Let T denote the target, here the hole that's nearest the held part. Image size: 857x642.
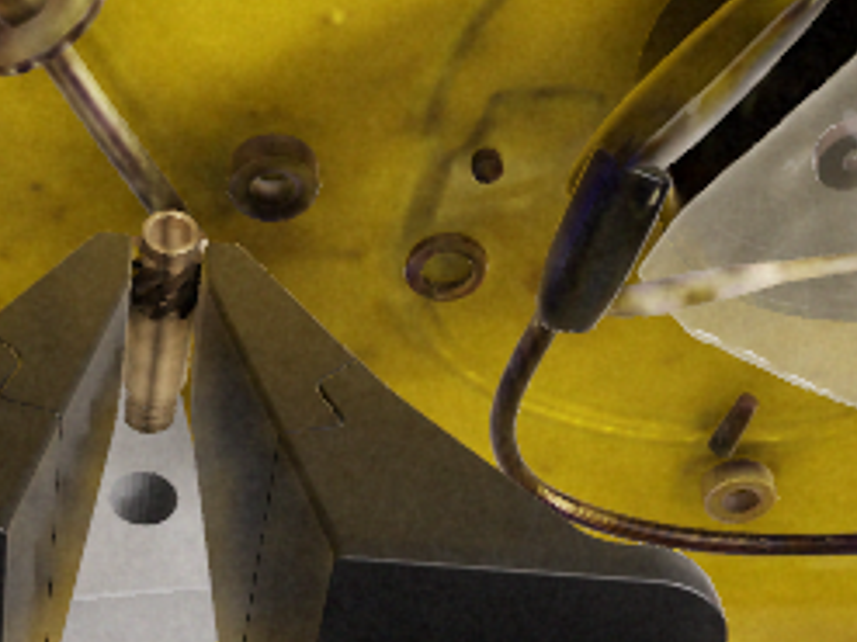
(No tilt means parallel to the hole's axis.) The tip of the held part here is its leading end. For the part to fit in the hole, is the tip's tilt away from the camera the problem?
Yes
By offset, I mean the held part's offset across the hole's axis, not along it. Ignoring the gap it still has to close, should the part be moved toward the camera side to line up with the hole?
Yes
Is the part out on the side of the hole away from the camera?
Yes
